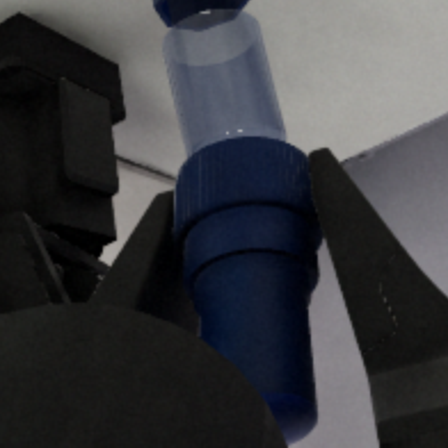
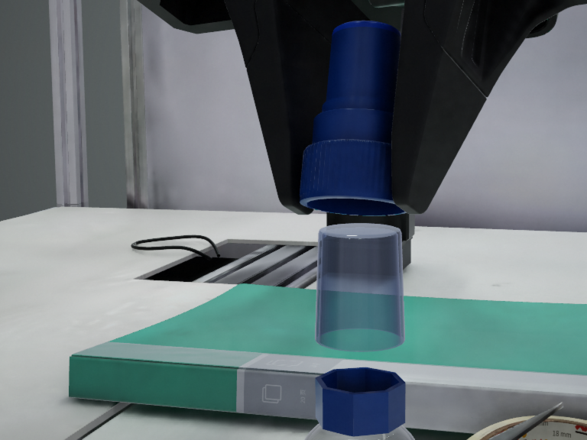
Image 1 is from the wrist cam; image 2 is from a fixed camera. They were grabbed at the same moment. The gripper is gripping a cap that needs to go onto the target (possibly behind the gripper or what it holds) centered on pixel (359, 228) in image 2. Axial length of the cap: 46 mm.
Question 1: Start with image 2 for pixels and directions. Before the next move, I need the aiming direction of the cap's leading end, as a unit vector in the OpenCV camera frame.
[-0.07, 0.99, -0.15]
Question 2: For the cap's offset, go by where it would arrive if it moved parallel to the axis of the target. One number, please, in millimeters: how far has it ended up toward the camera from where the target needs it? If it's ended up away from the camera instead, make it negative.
+1.4 mm
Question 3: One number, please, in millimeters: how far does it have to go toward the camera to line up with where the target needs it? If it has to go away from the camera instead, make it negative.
-1.4 mm
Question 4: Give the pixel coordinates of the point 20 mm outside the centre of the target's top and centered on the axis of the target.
(359, 148)
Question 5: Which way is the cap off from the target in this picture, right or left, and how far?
Left, 0.9 mm
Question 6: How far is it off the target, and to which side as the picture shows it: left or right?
0.9 mm to the left
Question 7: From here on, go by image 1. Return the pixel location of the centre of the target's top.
(238, 153)
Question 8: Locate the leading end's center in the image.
(246, 181)
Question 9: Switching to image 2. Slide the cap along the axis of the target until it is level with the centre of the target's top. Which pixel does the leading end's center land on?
(356, 229)
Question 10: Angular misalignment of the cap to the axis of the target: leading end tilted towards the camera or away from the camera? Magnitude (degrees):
Towards, 16.8 degrees
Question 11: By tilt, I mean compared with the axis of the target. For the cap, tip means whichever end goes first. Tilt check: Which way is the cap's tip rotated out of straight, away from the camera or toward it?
The tip is rotated 16.8° toward the camera.
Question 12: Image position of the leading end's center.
(356, 207)
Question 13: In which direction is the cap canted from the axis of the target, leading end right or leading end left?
Left
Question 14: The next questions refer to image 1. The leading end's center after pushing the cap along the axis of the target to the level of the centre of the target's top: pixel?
(240, 156)
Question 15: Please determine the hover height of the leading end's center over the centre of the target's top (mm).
5.5 mm
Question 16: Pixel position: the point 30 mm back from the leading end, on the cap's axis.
(255, 330)
